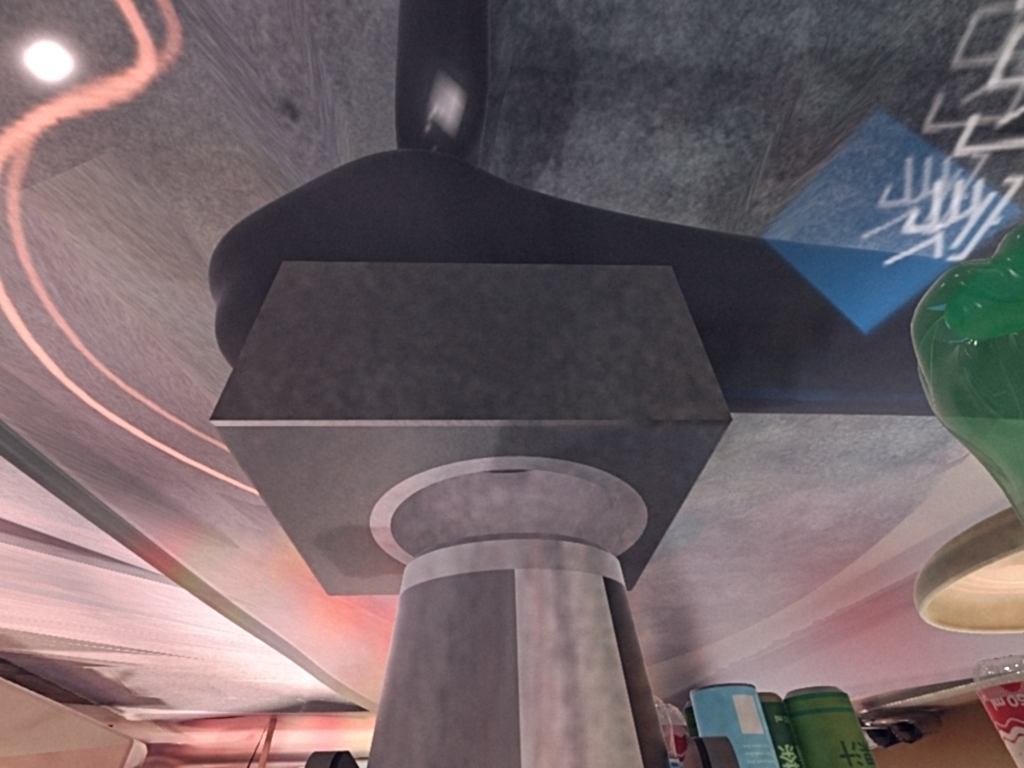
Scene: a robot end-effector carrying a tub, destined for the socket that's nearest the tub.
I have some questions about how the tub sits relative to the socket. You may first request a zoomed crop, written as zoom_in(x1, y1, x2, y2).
zoom_in(180, 258, 690, 768)
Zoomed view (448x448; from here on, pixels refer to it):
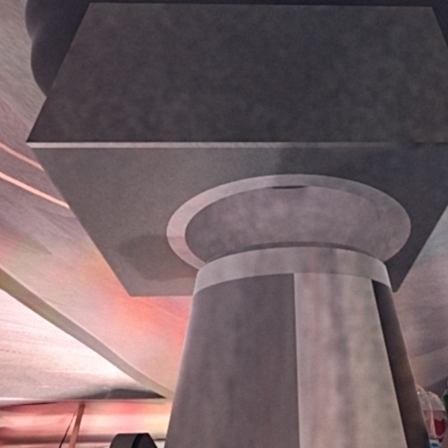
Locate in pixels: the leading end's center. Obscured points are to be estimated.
(291, 270)
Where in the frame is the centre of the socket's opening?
(289, 240)
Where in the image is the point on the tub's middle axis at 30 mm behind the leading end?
(295, 397)
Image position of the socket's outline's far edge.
(290, 279)
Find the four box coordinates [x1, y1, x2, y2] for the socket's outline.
[185, 185, 393, 279]
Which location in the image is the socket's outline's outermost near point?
(287, 185)
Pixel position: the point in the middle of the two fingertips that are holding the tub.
(298, 438)
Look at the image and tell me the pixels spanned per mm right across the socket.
3.4
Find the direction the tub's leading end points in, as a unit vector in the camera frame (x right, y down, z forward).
[-0.03, -0.82, 0.57]
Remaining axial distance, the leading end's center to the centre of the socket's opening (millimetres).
8.4 mm
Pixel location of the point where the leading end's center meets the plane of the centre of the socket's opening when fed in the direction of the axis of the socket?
(290, 241)
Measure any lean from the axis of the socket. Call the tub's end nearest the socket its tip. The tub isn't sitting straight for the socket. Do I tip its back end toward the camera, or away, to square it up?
Toward
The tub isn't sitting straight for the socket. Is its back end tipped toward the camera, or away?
Away
